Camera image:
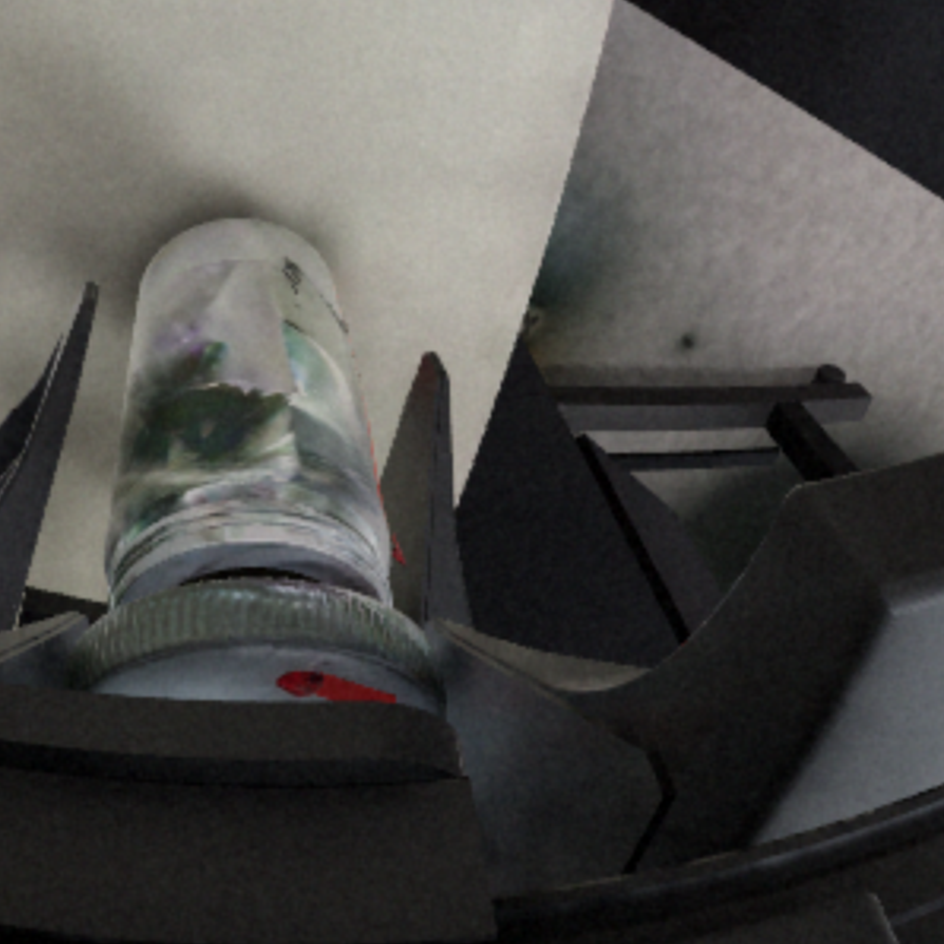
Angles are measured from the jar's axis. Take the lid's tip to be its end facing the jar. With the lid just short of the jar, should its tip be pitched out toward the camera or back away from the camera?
Back away from the camera
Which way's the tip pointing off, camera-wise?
Toward the camera.
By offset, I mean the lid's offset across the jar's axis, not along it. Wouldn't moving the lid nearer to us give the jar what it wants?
No
